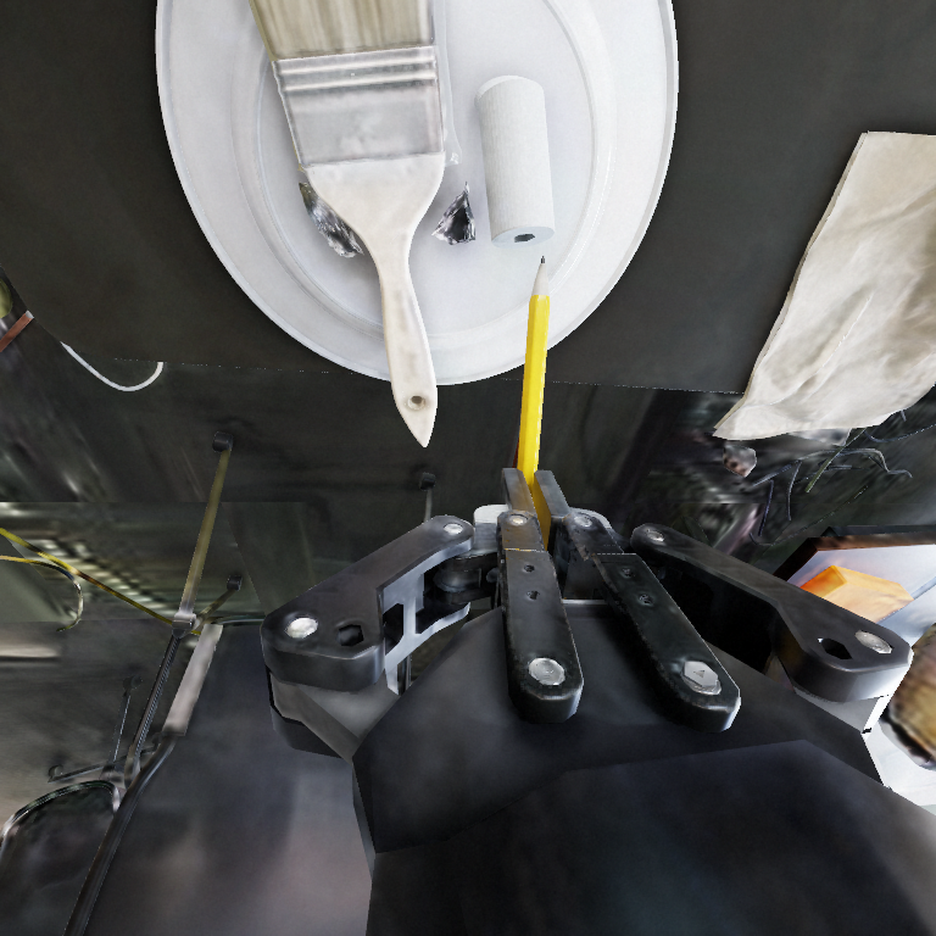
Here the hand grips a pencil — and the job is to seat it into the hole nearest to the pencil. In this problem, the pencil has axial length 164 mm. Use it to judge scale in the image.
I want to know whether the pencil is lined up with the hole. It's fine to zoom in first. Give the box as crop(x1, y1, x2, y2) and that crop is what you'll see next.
crop(460, 180, 620, 340)
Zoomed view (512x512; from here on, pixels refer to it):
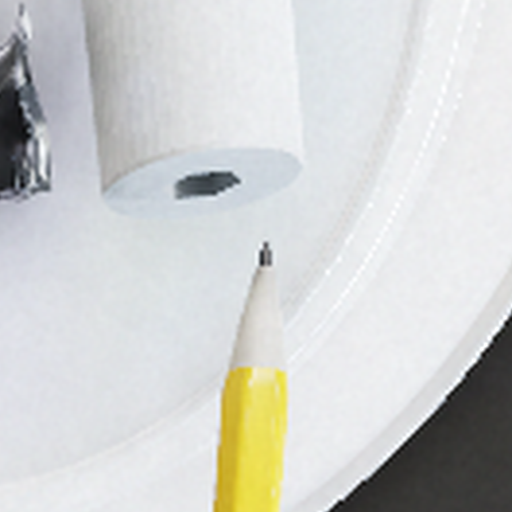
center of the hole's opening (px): [202, 185]
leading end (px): [267, 241]
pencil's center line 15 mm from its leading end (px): [255, 388]
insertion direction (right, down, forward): [-0.12, -0.98, -0.16]
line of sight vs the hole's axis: 73.3°
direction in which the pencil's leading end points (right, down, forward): [0.05, -0.98, -0.17]
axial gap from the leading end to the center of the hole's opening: 6.3 mm
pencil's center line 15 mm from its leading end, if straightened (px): [279, 387]
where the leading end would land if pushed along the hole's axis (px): [261, 179]

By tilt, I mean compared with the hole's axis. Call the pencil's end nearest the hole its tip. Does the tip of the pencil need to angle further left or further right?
Further left

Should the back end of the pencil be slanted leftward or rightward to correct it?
It should be slanted rightward.
